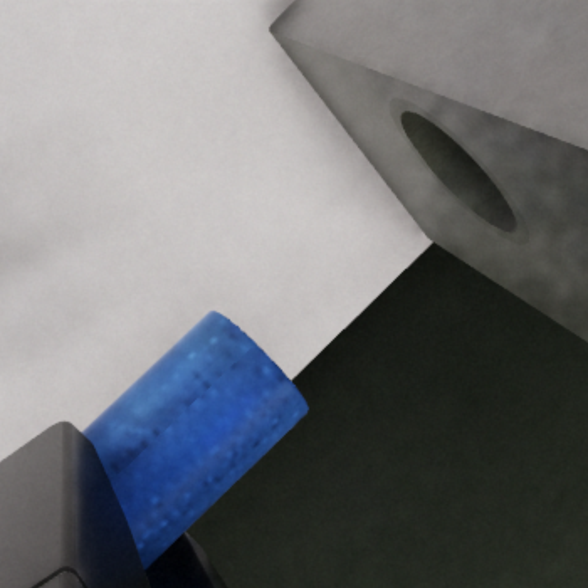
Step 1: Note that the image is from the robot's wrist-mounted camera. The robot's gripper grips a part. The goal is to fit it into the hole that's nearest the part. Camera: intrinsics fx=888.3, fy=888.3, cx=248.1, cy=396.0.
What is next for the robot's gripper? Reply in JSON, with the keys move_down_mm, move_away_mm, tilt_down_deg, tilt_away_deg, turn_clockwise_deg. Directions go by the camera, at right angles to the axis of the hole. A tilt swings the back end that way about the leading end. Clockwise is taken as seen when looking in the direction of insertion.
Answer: {"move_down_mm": 0.3, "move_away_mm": 0.1, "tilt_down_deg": 0, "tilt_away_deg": 11, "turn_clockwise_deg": 0}
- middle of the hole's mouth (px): (457, 173)
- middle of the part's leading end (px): (263, 357)
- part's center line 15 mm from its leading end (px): (159, 457)
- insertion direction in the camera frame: [0.72, -0.69, -0.11]
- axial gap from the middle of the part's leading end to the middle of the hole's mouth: 27.1 mm
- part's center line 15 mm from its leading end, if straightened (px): (162, 455)
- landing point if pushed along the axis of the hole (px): (456, 171)
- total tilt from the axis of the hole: 11°
